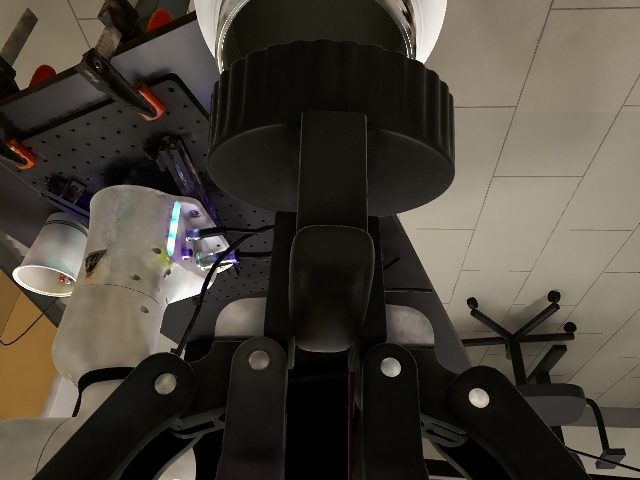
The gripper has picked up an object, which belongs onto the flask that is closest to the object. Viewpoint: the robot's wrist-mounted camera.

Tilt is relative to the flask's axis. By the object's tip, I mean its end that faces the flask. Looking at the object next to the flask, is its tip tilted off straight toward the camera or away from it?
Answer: Its tip is tilted off toward the camera.
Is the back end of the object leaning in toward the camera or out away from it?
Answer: away
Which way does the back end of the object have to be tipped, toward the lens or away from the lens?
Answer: Toward the lens
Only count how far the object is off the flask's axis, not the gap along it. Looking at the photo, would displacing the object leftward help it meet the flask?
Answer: Yes
